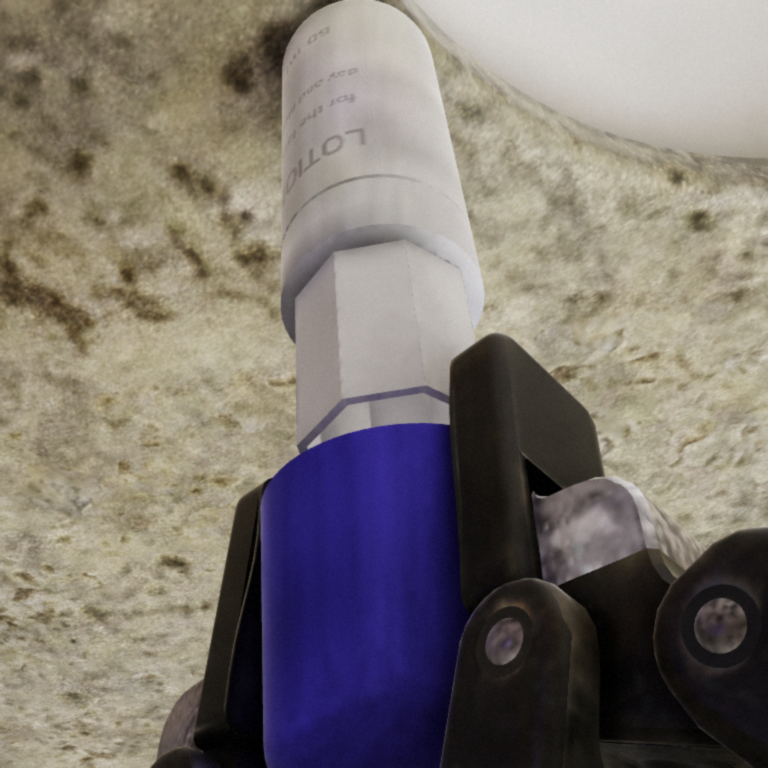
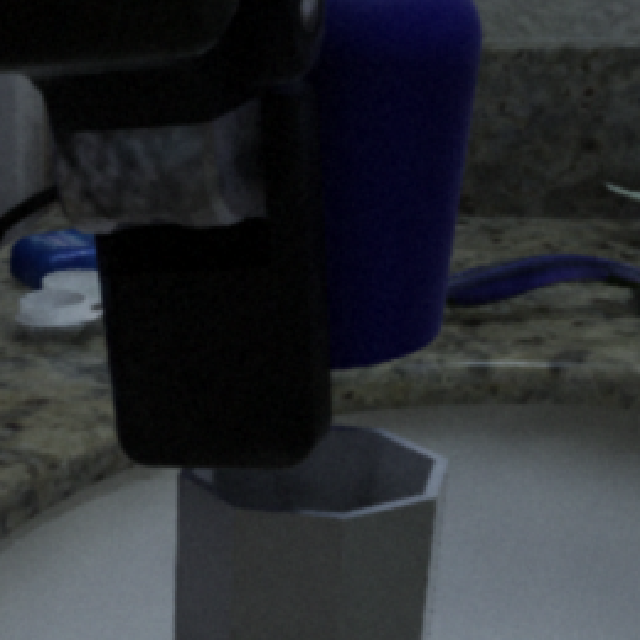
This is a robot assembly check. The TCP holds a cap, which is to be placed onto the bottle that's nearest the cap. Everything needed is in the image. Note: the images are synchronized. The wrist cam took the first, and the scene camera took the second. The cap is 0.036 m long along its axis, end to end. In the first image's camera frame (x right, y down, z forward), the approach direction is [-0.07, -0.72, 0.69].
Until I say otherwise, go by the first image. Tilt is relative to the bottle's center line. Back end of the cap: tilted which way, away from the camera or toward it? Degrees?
Away from the camera, 5°
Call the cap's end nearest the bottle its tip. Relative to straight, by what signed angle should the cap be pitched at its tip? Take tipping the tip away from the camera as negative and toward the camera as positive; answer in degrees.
-5°
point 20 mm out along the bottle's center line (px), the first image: (412, 572)
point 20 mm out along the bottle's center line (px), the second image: (325, 291)
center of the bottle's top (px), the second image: (314, 465)
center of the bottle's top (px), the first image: (399, 456)
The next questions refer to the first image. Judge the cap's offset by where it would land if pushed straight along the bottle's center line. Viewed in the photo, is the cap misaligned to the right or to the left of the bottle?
Left
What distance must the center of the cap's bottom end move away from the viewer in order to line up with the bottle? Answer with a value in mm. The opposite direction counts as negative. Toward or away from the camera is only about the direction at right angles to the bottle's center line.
9.0
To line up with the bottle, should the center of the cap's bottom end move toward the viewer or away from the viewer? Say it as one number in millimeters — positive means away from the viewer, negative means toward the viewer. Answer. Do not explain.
9.0
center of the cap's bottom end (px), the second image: (277, 311)
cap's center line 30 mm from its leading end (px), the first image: (426, 742)
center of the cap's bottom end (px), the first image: (400, 506)
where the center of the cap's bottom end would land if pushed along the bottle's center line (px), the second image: (270, 442)
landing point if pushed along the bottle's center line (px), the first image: (391, 416)
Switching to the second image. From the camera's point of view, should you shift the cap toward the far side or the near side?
The near side
